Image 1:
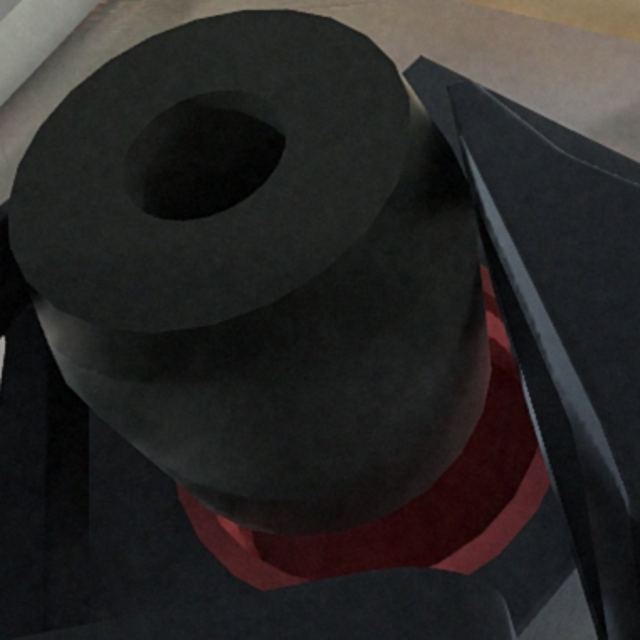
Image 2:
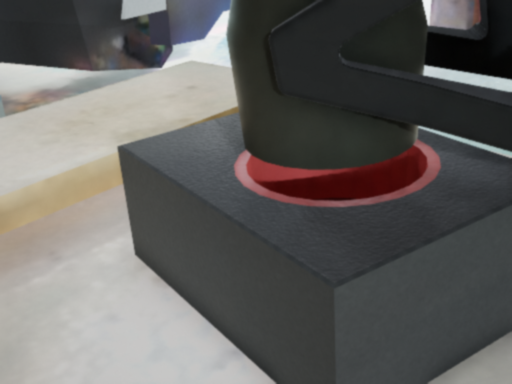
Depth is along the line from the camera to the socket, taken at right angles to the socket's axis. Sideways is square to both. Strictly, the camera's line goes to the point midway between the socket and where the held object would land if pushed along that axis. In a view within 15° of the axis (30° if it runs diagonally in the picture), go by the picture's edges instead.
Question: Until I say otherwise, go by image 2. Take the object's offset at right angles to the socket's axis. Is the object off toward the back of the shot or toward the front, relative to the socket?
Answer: Toward the front
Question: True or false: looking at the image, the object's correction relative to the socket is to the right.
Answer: True
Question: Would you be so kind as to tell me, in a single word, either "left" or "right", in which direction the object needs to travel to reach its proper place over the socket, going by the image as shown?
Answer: right
